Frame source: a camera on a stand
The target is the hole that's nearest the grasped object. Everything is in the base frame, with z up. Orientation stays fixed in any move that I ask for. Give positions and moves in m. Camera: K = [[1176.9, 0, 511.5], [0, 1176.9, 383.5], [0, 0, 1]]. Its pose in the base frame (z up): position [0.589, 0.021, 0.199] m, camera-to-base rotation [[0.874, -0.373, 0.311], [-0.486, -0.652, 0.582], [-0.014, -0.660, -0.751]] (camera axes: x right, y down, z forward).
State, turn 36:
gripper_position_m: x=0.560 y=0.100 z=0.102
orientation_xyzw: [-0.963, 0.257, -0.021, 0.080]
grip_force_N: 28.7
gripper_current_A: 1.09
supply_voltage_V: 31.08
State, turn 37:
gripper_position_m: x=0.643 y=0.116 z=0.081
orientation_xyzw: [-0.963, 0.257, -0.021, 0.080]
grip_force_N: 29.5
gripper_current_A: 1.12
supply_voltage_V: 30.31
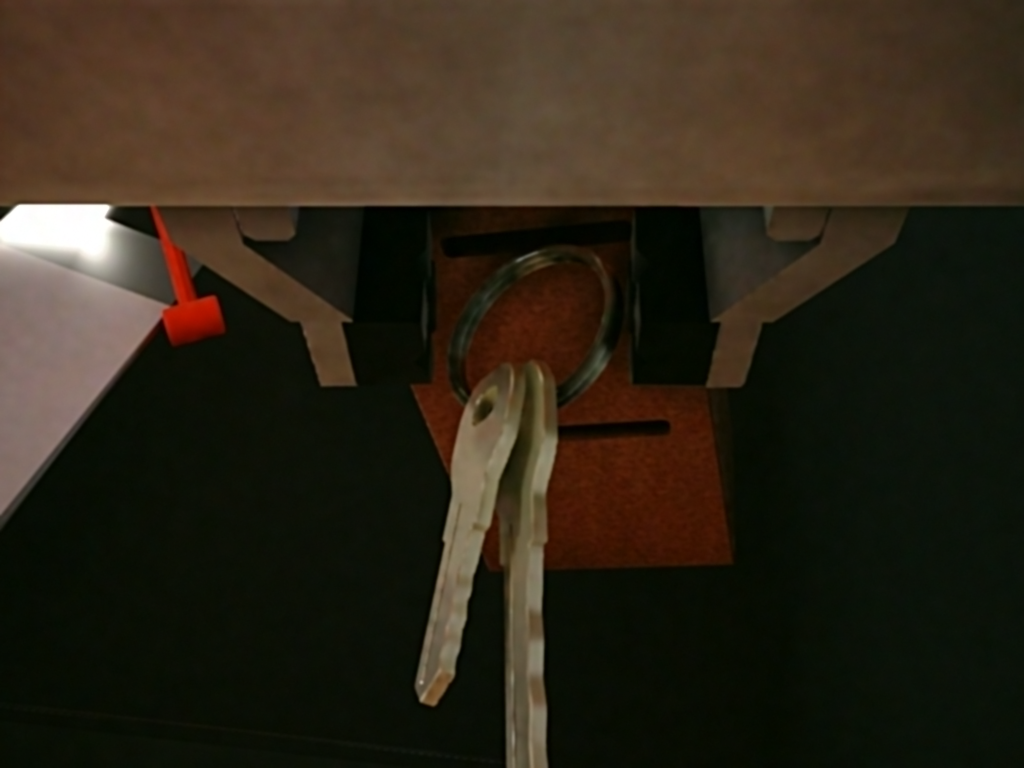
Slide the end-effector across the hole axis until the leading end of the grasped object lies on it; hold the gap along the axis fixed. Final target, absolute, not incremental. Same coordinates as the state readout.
x=0.643 y=0.116 z=0.081
